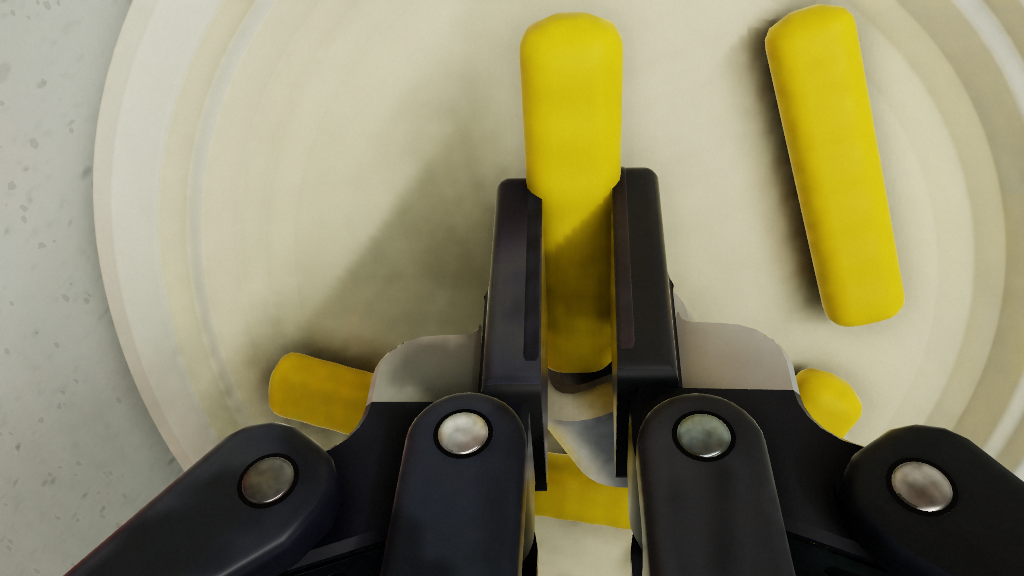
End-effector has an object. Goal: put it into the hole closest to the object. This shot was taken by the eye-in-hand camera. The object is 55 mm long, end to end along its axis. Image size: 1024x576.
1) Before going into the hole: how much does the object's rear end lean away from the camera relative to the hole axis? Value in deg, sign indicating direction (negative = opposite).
-11
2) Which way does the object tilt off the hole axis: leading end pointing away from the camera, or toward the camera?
away
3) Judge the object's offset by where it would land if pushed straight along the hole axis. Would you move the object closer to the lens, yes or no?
No
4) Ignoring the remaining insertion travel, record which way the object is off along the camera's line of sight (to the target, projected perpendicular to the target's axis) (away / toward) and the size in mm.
Toward, 1.2 mm
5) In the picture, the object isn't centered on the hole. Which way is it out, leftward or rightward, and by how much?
Leftward, 4.7 mm
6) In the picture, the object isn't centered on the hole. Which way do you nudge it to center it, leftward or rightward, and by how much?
Rightward, 4.7 mm
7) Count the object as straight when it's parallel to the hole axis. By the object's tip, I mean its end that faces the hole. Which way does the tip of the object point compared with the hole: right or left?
Left
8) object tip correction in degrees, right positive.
25
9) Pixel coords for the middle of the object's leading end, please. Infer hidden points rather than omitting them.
(576, 361)
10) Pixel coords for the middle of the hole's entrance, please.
(603, 348)
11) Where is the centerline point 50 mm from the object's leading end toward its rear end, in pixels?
(571, 55)
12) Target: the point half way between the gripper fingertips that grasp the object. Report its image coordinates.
(573, 229)
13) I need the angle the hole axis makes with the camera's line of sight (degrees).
54°
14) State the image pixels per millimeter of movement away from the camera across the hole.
3.7
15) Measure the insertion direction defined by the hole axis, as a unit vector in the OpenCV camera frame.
[0.51, 0.71, 0.49]
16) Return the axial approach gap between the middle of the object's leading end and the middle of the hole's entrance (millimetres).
1.7 mm
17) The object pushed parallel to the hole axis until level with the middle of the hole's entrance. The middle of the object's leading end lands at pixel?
(581, 369)
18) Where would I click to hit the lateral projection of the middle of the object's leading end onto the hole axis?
(598, 341)
